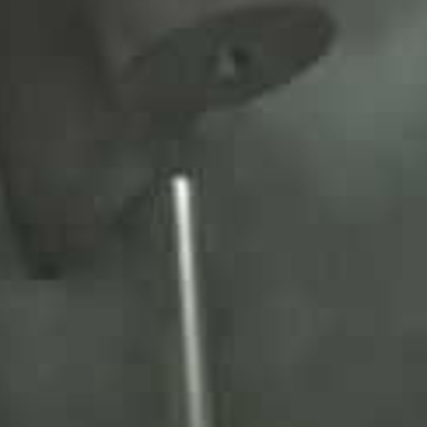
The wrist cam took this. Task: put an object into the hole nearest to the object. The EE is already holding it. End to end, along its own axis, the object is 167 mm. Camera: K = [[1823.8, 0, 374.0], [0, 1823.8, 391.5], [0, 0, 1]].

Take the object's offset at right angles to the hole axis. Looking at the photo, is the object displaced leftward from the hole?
Yes

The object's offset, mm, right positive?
-7.8 mm

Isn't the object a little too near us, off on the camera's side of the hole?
No

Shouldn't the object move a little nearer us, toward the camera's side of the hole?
Yes

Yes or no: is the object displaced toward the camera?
No

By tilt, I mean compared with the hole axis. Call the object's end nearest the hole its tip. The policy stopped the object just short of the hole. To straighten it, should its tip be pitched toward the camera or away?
Its tip should be pitched toward the camera.

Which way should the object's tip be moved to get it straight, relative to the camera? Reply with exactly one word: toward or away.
toward

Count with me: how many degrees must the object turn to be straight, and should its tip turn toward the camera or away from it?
4 degrees, toward the camera.

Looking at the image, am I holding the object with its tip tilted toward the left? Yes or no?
No

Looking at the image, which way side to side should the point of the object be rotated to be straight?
Left
